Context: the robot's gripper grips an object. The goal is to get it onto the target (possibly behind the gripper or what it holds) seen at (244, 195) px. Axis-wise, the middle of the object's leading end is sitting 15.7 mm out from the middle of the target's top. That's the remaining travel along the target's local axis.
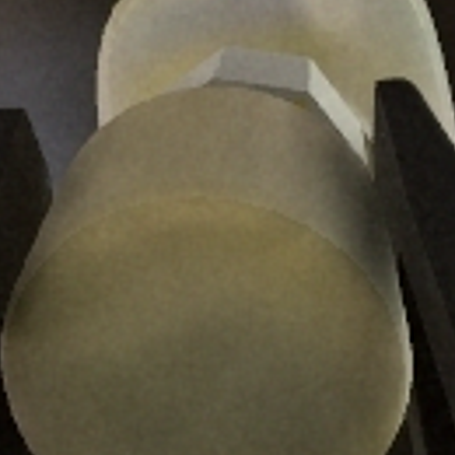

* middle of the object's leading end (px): (217, 244)
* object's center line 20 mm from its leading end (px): (203, 376)
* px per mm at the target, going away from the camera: 8.3
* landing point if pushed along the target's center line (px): (228, 189)
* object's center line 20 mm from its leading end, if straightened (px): (195, 346)
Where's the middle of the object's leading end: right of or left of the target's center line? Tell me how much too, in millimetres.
left, 1.9 mm
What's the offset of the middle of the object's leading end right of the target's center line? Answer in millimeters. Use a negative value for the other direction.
-1.9
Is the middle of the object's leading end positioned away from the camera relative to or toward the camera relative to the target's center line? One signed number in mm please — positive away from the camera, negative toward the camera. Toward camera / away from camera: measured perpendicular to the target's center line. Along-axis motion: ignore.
-0.3
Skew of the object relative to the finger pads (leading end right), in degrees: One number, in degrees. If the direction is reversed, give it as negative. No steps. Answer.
2
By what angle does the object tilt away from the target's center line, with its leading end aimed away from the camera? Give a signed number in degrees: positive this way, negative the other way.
-7
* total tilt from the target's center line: 8°
